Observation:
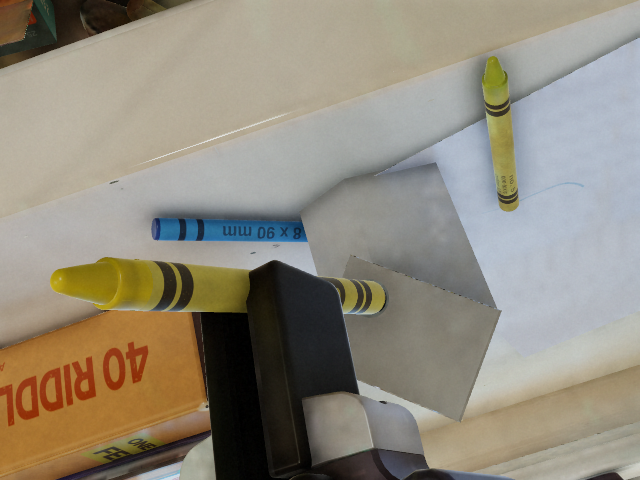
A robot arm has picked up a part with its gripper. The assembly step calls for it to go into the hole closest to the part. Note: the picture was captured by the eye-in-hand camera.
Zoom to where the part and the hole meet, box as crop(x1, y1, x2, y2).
crop(340, 250, 450, 360)
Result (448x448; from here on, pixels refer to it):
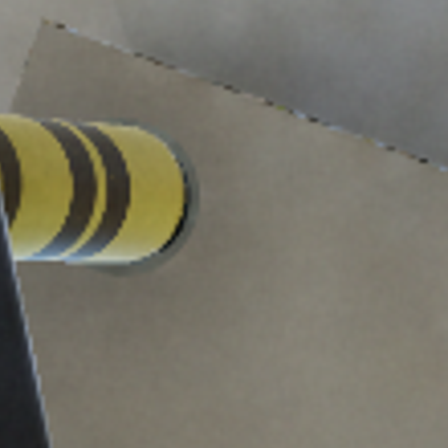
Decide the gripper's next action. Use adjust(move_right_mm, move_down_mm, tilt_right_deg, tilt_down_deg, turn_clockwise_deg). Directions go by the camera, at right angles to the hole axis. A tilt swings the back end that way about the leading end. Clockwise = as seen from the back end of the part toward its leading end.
adjust(-3.8, 0.0, 21, 1, 0)
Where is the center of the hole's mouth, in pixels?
(121, 196)
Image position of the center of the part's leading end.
(129, 194)
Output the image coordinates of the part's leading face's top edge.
(129, 126)
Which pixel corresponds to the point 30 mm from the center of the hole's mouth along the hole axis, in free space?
(45, 193)
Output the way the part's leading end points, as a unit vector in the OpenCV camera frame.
[0.55, 0.09, 0.83]
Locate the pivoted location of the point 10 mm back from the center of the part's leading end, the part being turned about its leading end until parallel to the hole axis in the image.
(103, 192)
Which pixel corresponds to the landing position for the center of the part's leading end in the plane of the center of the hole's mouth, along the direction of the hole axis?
(177, 196)
